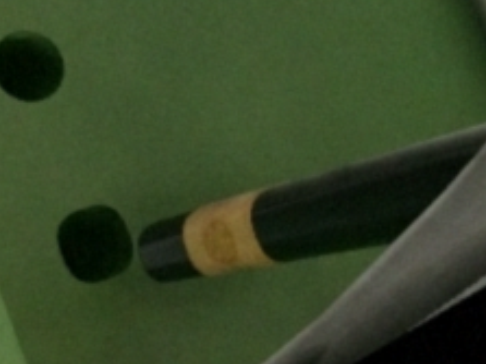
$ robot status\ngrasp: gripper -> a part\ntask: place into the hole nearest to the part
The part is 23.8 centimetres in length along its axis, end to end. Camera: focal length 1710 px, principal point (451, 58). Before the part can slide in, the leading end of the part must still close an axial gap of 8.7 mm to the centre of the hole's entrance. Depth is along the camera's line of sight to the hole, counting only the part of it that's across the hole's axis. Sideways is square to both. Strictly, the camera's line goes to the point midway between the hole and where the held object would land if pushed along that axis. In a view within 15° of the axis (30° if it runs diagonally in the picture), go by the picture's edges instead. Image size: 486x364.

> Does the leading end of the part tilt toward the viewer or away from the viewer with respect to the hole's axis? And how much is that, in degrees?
away, 8 degrees
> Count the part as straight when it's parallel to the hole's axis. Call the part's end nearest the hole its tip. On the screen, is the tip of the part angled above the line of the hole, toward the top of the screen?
Yes
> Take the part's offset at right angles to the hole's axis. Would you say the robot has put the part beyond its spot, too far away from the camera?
Yes
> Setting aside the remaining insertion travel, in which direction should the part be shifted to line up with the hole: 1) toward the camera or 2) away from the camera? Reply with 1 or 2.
1
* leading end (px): (167, 250)
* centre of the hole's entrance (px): (95, 243)
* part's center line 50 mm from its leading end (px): (343, 208)
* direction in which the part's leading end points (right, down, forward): [-0.44, 0.17, 0.88]
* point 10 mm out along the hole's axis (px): (128, 226)
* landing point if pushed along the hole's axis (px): (137, 264)
